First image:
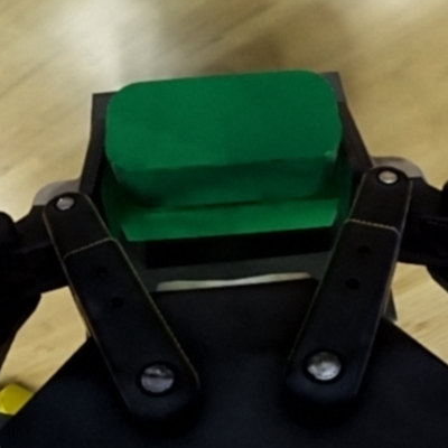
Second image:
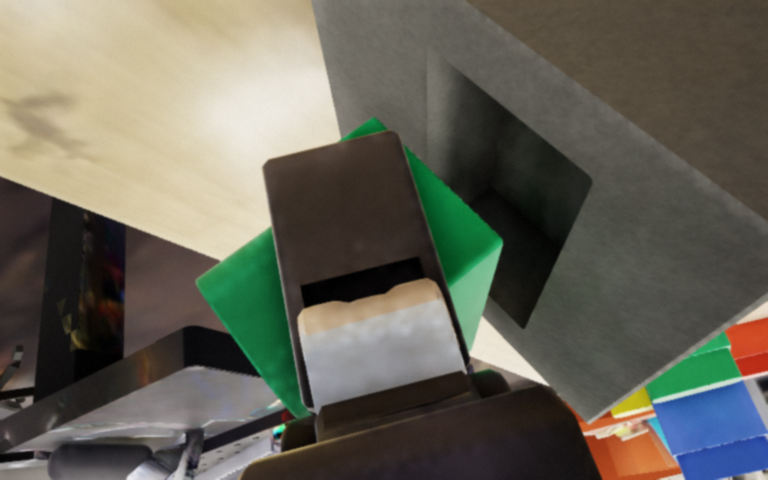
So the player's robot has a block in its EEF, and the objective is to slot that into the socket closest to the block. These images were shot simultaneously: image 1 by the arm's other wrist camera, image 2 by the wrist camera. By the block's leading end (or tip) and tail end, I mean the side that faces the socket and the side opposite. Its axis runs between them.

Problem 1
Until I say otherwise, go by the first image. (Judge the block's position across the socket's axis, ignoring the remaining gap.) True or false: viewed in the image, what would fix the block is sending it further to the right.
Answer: True
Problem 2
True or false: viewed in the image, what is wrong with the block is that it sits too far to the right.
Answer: False
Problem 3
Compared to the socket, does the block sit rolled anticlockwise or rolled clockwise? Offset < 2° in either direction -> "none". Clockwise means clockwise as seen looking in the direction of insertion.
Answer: none
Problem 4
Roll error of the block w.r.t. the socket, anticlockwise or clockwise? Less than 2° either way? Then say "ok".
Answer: ok
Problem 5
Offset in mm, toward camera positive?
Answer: -1 mm
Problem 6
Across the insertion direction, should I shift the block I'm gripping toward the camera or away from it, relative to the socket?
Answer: I should shift it toward the camera.
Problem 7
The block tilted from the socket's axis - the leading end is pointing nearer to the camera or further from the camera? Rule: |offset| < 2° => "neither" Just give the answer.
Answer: neither
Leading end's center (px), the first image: [226, 189]
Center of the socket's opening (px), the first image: [236, 210]
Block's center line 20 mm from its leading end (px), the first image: [224, 156]
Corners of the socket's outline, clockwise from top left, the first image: [135, 173], [325, 155], [344, 249], [137, 269]
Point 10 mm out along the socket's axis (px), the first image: [236, 197]
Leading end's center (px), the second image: [431, 254]
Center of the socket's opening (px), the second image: [484, 215]
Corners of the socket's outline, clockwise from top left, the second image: [427, 44], [594, 179], [523, 330], [427, 234]
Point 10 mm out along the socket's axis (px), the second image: [448, 243]
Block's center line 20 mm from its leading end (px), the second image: [355, 315]
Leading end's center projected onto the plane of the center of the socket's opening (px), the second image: [478, 217]
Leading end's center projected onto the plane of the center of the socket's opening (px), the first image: [227, 207]
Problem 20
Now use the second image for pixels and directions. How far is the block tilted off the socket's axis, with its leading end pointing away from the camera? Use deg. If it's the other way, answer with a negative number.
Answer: -1
